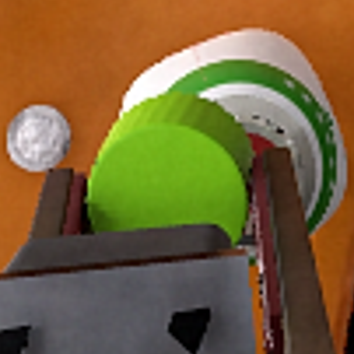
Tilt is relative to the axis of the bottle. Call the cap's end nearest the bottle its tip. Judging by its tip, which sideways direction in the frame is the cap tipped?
Right
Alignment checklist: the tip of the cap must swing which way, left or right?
left
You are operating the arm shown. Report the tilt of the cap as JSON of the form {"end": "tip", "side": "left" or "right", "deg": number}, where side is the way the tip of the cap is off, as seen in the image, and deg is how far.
{"end": "tip", "side": "right", "deg": 6}
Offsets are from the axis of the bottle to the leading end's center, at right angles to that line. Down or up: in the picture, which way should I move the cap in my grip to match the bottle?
down
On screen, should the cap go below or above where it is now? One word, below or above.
below
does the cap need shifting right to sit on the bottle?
yes
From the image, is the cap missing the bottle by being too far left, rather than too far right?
Yes
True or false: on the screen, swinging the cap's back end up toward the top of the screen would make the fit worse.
False
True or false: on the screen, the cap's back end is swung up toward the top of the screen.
False
